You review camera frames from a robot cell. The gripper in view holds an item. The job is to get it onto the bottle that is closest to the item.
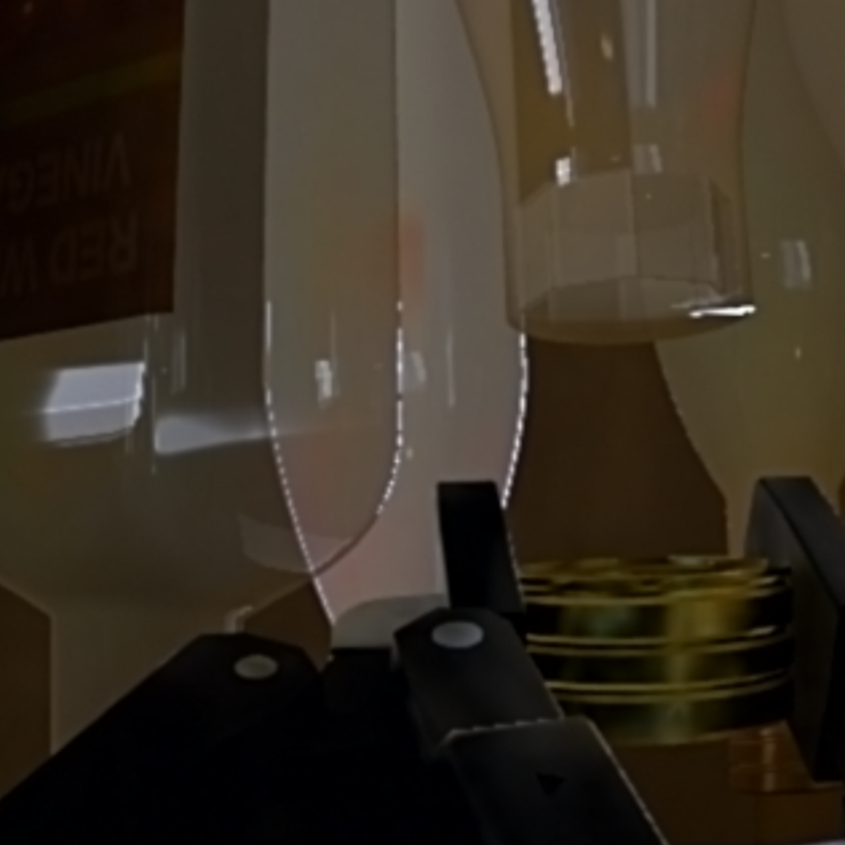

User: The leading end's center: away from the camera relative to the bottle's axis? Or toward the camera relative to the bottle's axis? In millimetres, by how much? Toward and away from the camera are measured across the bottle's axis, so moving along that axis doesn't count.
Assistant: Toward, 15 mm
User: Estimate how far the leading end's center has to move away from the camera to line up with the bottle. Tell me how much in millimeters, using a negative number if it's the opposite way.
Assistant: 15
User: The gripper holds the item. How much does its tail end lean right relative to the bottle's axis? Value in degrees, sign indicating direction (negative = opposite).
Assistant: -1
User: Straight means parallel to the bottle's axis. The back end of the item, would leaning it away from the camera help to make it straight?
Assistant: No
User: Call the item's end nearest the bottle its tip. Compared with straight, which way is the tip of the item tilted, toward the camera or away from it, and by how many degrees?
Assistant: Toward the camera, 8°
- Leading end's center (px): (643, 566)
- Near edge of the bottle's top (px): (628, 280)
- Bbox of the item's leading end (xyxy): [494, 556, 792, 577]
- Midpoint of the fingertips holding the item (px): (622, 552)
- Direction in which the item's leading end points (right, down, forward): [-0.02, -0.99, 0.11]
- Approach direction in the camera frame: [-0.02, -0.97, 0.24]
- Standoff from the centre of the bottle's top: 34 mm
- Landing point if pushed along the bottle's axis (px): (629, 283)
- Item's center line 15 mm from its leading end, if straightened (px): (647, 697)
